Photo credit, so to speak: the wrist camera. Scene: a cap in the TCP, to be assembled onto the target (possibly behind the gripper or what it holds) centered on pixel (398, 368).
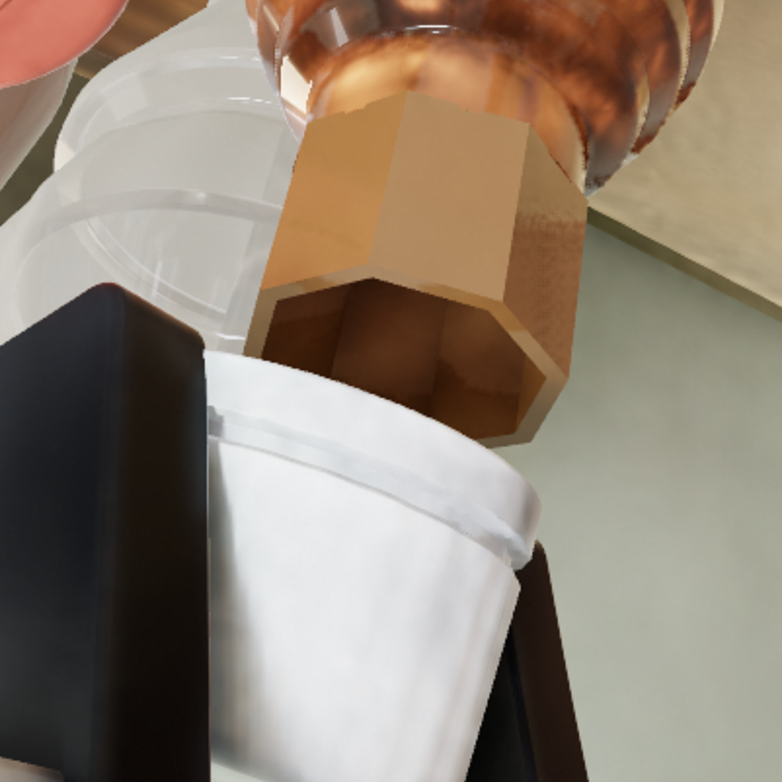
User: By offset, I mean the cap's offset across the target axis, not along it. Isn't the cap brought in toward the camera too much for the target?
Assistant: Yes
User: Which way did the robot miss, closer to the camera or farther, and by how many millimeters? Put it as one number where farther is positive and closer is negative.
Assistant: -8.8 mm
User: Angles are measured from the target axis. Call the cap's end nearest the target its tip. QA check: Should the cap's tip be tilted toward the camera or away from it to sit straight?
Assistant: The tip should be tilted 16° away from the camera.
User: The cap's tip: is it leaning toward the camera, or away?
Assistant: toward
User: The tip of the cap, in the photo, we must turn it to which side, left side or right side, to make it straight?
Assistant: left
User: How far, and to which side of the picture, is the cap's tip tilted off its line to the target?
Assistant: 4° to the right
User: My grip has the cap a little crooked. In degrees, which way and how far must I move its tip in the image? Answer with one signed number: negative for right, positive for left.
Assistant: 4°
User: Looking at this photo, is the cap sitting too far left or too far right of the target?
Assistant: It's sitting too far left.
